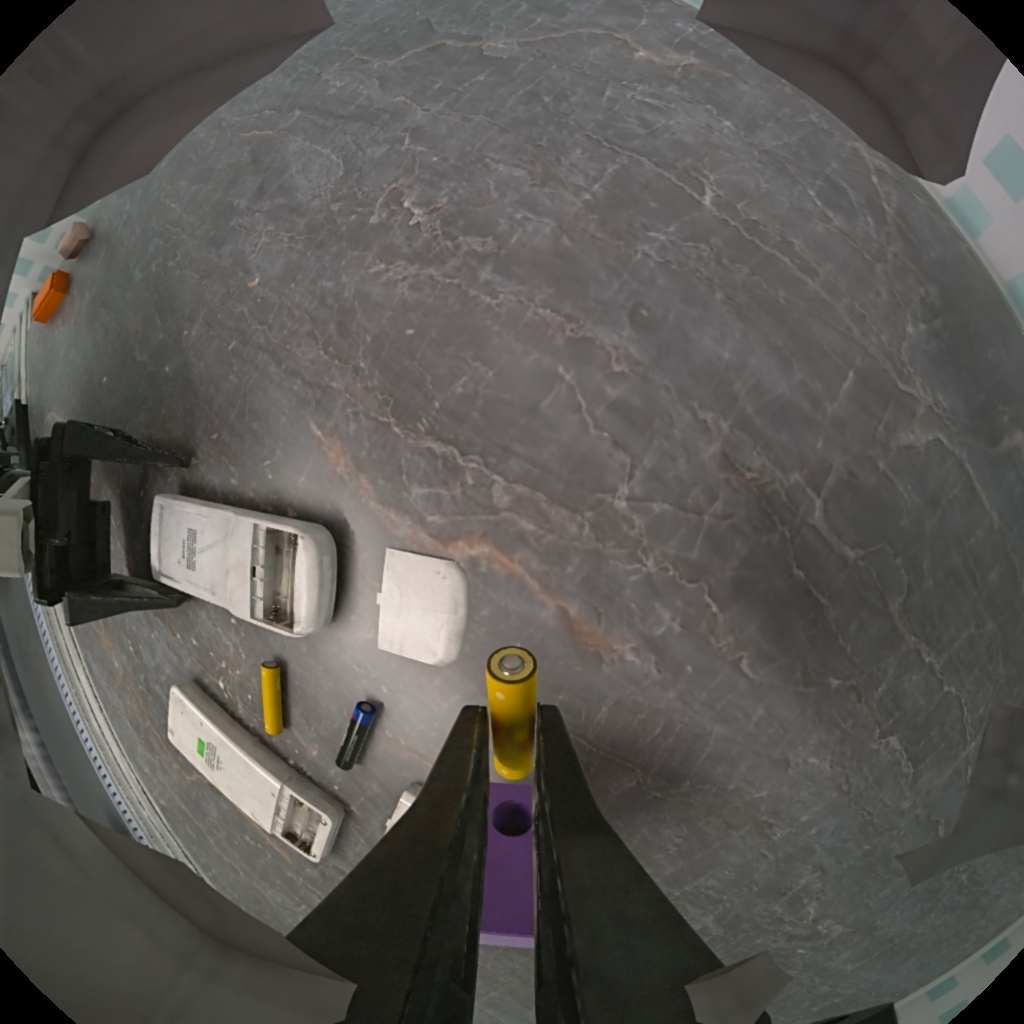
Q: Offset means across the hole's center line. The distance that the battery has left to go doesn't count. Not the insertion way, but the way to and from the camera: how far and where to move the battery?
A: 5 mm farther from the camera
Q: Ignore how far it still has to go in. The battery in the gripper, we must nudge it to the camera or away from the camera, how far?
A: Away from the camera, 5 mm.
